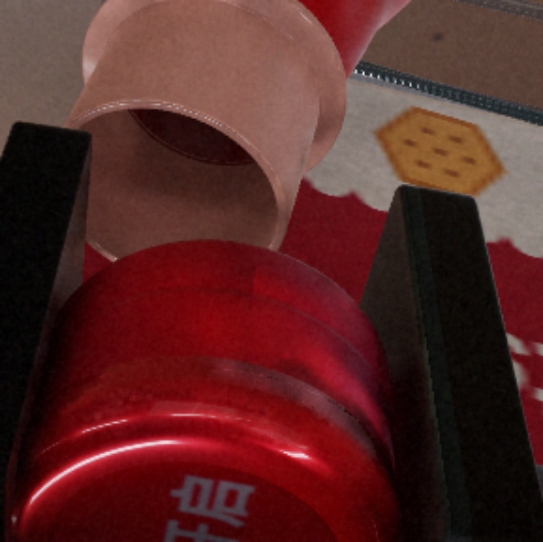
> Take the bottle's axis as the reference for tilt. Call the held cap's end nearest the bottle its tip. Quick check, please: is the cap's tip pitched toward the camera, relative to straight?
No
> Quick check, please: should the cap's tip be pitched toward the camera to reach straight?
Yes
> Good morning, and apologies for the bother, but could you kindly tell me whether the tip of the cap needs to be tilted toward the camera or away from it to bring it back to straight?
Toward
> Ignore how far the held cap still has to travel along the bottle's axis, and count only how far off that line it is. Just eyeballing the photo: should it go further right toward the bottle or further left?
It should go further left.
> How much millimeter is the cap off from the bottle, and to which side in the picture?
9.1 mm to the right
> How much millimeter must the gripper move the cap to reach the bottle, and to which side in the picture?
9.1 mm to the left
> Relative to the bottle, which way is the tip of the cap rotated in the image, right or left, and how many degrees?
Left, 6 degrees
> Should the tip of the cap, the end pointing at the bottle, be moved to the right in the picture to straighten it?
Yes
